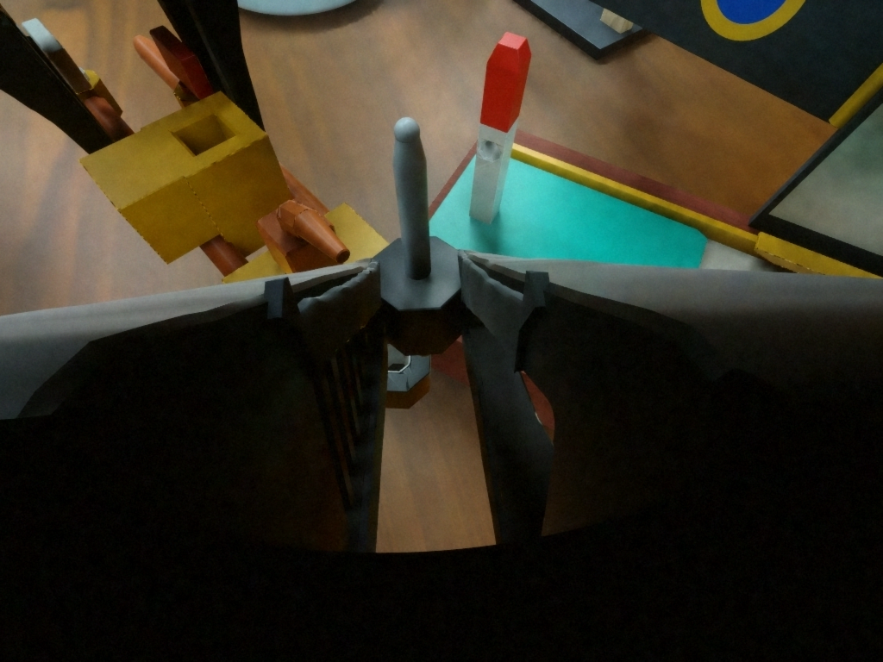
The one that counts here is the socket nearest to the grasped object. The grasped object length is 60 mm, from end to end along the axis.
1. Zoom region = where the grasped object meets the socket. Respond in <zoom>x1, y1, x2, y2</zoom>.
<zoom>350, 280, 490, 420</zoom>
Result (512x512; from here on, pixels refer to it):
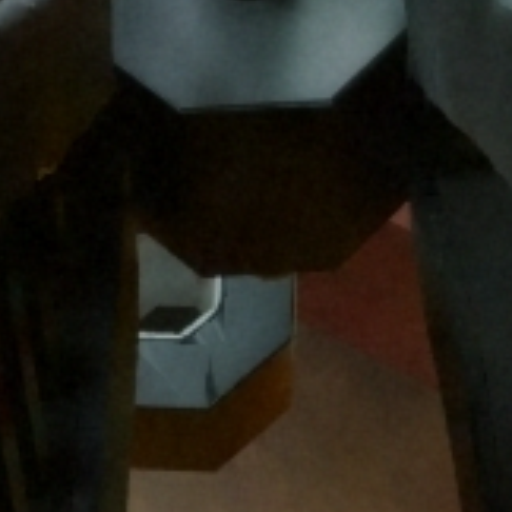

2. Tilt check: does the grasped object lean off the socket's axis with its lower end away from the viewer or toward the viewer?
toward

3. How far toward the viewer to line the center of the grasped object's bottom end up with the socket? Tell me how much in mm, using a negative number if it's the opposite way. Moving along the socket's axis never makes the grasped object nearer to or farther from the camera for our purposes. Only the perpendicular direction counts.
-3.1

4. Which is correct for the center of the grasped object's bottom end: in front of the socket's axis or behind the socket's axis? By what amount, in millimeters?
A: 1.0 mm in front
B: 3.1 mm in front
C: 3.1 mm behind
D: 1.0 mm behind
B

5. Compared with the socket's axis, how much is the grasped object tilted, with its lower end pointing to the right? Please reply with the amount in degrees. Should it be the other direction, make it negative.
1
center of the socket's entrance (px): (162, 281)
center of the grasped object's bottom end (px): (272, 252)
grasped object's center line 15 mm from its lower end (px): (262, 126)
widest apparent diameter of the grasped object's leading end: 84 px
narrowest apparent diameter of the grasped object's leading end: 72 px
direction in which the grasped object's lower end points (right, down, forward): [0.01, 0.54, 0.84]
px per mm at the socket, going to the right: 13.4
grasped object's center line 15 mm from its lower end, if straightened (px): (269, 151)
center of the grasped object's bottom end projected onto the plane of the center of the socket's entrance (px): (274, 307)
